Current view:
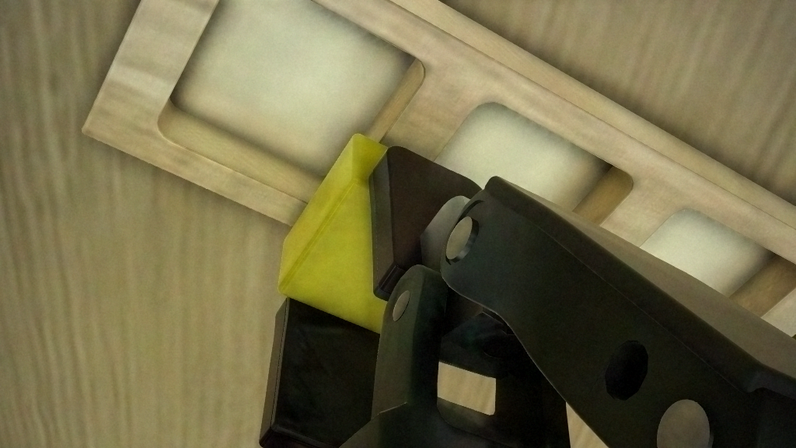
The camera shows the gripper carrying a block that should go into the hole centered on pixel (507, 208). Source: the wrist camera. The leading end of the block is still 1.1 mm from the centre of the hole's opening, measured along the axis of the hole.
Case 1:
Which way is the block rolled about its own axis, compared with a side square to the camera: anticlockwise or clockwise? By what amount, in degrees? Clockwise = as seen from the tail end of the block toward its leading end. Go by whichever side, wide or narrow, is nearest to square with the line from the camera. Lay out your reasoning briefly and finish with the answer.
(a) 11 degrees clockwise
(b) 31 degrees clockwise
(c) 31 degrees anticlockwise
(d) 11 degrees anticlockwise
Across its leading end, its midline runs from [317, 187] to [446, 246]
Square to the camera, that would run from [308, 219] to [458, 216]
So it's rolled about 31° clockwise
Answer: b
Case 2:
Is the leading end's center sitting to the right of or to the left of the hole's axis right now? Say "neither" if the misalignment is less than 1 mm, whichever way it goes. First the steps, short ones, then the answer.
Leading end at [383, 218], hole at [507, 208]
Gap along the axis ≈ 1.1 mm
Pushed straight in, it lands at [383, 214]
Its miss has a component of 123.7 px to the left
Scale that way ≈ 4.8 px/mm
Offset = 123.7 / 4.8 = 25.8 mm
Answer: Left
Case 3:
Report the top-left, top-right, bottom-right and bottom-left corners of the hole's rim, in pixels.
[485, 94], [641, 181], [525, 303], [378, 235]
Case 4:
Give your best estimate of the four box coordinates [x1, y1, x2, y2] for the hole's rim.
[378, 94, 641, 303]
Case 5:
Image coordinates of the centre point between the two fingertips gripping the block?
[374, 243]
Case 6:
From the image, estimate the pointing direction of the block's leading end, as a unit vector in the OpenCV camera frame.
[-0.02, -0.61, 0.79]
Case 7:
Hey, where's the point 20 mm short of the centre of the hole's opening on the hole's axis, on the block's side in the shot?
[520, 272]
